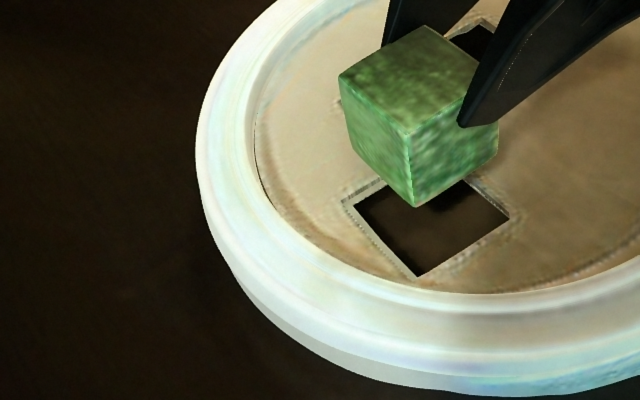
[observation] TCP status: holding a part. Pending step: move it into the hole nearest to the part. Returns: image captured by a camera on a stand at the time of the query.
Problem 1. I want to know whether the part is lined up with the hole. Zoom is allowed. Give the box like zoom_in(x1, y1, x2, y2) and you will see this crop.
zoom_in(290, 10, 640, 360)
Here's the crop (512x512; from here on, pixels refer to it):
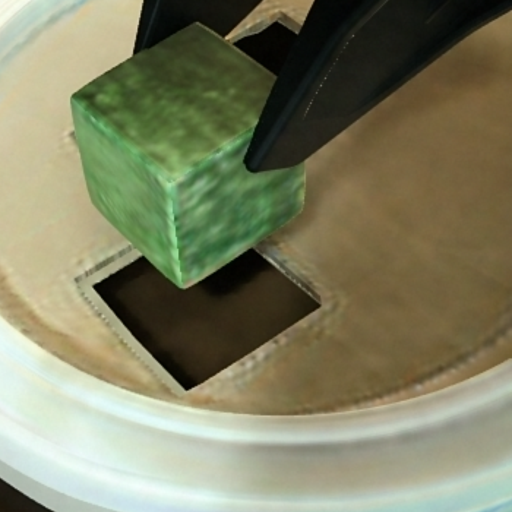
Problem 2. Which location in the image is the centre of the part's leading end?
[195, 208]
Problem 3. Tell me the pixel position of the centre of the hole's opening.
[194, 291]
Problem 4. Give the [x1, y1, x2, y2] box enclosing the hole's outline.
[69, 196, 328, 401]
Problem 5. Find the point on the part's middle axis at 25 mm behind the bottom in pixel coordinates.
[185, 113]
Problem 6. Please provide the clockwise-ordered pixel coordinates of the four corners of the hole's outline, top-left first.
[69, 281], [206, 196], [328, 302], [180, 401]
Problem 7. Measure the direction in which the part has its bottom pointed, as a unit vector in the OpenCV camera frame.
[0.17, 0.61, 0.77]
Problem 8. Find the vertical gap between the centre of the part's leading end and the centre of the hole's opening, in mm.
13.0 mm
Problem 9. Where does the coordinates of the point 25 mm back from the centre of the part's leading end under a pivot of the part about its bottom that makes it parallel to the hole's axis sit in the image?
[183, 111]
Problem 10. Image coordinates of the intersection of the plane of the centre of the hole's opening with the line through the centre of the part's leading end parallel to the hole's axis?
[200, 252]
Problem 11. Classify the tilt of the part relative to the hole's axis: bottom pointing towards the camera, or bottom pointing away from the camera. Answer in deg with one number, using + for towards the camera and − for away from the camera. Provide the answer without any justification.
-1
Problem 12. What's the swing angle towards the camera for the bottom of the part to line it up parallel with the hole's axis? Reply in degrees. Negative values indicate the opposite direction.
+1
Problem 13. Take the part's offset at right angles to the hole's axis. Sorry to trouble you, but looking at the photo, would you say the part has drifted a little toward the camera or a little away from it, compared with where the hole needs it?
away
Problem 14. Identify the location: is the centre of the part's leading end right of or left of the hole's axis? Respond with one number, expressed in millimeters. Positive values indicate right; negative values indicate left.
+2.0
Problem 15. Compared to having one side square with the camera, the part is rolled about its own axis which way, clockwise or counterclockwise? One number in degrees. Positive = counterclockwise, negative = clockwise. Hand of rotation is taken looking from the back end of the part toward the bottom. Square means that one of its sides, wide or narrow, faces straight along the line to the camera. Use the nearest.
+34
